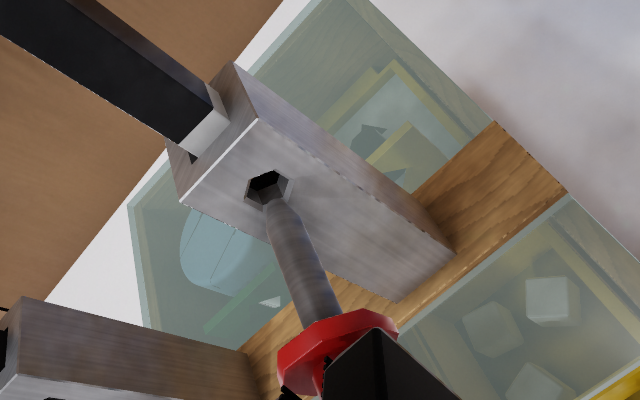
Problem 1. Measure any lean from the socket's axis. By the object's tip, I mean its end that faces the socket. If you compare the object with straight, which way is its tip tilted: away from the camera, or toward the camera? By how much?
Toward the camera, 5 degrees

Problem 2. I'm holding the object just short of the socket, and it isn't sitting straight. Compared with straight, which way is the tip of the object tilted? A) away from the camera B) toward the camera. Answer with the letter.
B

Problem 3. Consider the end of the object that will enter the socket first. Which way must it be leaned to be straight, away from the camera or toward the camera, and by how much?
Away from the camera, 5°

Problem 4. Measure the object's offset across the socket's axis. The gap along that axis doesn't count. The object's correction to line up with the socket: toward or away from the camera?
Away

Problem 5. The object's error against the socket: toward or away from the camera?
Toward

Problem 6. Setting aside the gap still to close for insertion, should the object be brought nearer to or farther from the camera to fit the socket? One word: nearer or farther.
farther
